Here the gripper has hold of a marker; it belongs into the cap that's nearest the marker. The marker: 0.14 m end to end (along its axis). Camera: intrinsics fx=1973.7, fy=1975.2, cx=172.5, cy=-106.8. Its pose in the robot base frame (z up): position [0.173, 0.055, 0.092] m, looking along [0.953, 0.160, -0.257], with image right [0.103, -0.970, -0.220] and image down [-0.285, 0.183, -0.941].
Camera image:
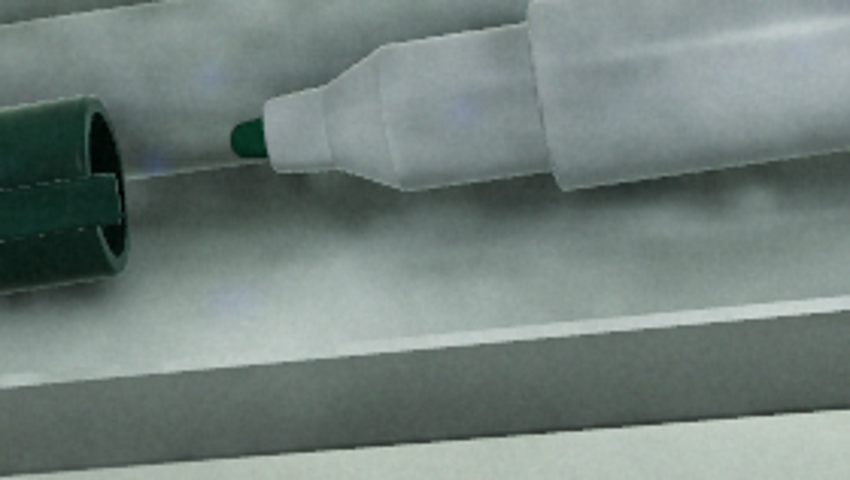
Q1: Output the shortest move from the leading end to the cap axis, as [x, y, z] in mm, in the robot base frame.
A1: [-2.0, 0.0, -1.4]
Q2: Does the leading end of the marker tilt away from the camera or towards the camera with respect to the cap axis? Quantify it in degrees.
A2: Away, 5°
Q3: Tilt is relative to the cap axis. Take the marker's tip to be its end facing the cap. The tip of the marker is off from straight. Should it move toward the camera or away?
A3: toward
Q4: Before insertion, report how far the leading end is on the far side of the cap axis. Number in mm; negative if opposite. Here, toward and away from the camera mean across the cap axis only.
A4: 1
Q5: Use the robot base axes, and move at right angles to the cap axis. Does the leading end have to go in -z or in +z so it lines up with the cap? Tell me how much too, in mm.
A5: -z, 1 mm
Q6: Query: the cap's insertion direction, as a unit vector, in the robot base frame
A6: [0.00, 1.00, 0.01]
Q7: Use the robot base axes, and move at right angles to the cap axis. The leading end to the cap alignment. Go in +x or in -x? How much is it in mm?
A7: -x, 2 mm
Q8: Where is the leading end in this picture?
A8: [231, 142]
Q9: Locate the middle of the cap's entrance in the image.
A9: [108, 184]
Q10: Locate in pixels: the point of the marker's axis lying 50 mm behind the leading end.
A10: [768, 61]
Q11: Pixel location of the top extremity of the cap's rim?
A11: [97, 111]
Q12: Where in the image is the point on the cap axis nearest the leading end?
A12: [232, 164]
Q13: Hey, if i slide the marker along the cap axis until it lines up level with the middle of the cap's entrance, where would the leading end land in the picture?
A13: [107, 162]
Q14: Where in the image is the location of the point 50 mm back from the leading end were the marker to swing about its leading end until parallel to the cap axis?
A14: [764, 58]
